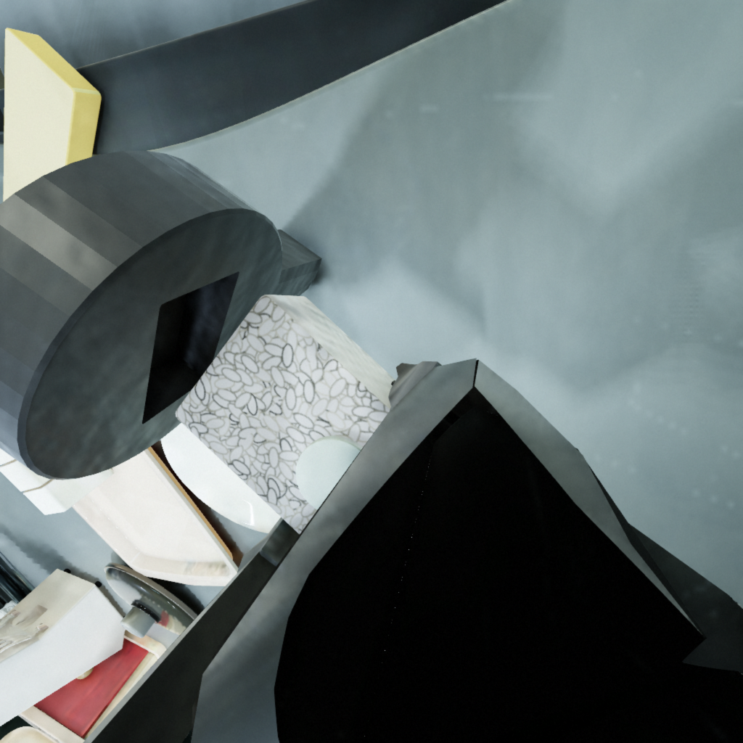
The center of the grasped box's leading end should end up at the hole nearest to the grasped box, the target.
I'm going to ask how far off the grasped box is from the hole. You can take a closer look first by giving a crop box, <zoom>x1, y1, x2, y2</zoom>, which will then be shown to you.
<zoom>70, 170, 450, 550</zoom>
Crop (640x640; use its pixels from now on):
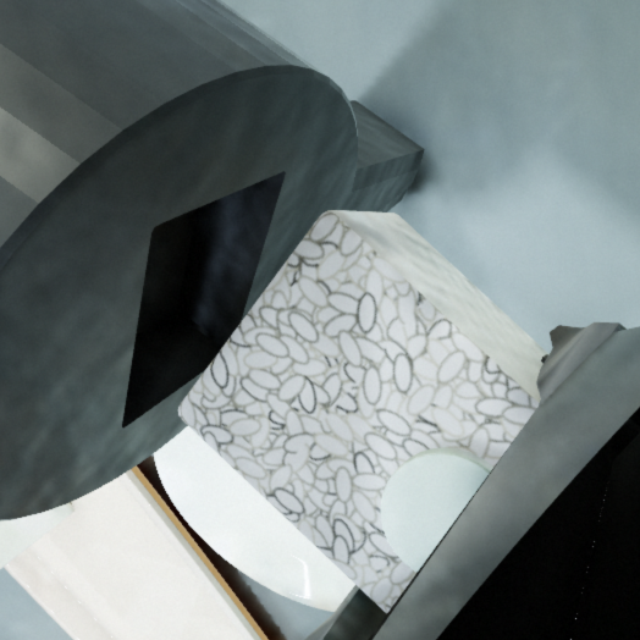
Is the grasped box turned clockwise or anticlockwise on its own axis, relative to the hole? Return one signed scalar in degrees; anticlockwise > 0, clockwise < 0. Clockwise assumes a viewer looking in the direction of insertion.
-21
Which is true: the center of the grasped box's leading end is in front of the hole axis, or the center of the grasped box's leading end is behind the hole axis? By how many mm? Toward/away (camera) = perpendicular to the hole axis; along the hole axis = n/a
Behind, 2.4 mm
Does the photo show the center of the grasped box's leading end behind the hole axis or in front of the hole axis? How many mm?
Behind, 2.4 mm
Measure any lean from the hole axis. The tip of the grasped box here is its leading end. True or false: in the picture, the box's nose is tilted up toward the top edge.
True
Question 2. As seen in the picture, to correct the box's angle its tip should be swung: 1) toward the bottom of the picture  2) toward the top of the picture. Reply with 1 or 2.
1
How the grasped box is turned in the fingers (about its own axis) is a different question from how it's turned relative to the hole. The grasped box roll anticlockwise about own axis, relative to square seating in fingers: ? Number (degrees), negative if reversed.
-6
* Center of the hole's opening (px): x=201, y=303
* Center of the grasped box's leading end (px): x=288, y=304
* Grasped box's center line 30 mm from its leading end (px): x=438, y=445
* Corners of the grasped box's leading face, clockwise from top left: x=325, y=204, x=392, y=208, x=262, y=376, x=171, y=412
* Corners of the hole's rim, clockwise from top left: x=152, y=227, x=286, y=170, x=231, y=351, x=121, y=430
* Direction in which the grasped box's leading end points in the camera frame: [-0.73, -0.68, 0.03]
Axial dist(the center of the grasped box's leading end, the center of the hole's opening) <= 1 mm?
No
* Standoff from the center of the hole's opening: 8.8 mm
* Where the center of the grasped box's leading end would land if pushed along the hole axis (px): x=239, y=269
